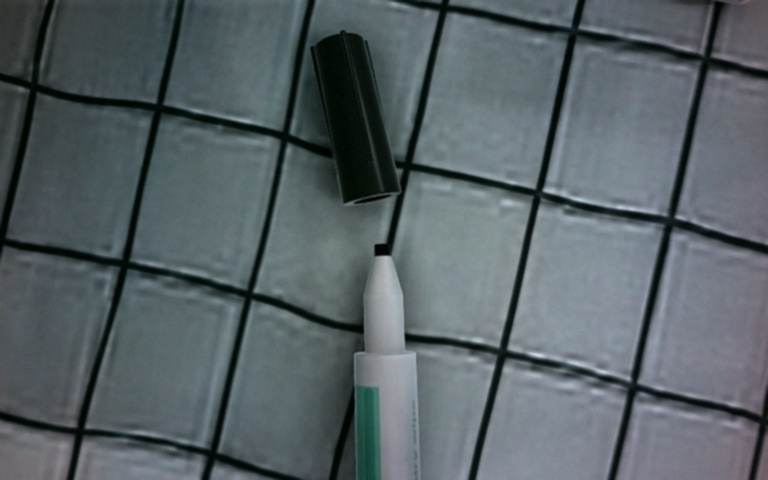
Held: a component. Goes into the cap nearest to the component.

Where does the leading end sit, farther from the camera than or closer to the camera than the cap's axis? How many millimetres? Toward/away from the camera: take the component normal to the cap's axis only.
Unclear from this view: probably between 6.0 mm closer and 5.0 mm farther. A closer look or another angle would help.
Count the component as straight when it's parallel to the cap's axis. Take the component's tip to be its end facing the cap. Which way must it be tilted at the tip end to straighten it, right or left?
left
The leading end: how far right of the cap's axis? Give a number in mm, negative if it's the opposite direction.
-0.1
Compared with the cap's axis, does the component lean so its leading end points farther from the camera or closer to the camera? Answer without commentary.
Farther
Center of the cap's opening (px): (372, 199)
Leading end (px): (381, 244)
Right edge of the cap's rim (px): (391, 195)
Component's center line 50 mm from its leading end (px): (387, 448)
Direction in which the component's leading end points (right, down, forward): [-0.03, -0.99, 0.16]
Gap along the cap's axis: 12.2 mm
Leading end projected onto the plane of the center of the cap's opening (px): (371, 198)
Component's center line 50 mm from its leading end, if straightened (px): (423, 435)
